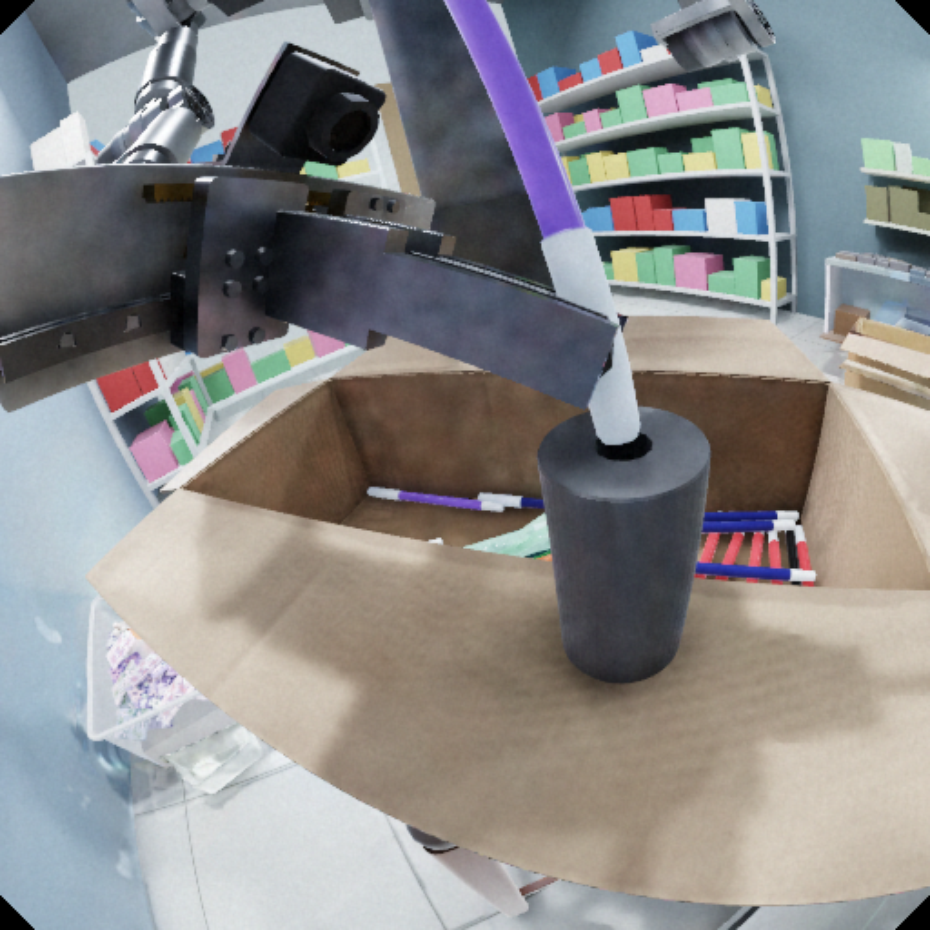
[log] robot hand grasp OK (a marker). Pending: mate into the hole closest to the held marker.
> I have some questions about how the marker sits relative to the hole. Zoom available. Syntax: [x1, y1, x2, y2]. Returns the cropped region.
[520, 330, 710, 520]
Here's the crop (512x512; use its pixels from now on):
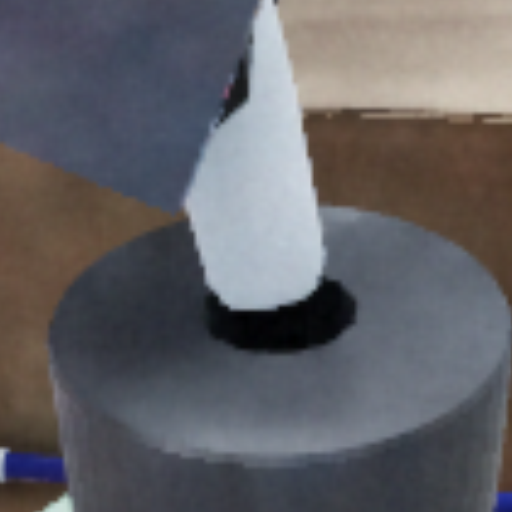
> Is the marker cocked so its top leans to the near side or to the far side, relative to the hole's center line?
far side
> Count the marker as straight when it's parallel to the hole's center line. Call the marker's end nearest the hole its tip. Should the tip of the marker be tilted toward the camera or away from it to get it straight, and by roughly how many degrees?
Away from the camera, 12°
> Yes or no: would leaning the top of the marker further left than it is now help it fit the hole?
no
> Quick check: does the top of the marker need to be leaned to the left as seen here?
No.
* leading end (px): (271,292)
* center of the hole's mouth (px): (278,309)
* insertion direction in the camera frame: [0.22, 0.83, 0.51]
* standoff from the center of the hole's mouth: 1.1 mm
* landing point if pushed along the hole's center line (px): (271,305)
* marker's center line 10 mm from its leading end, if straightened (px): (263,165)
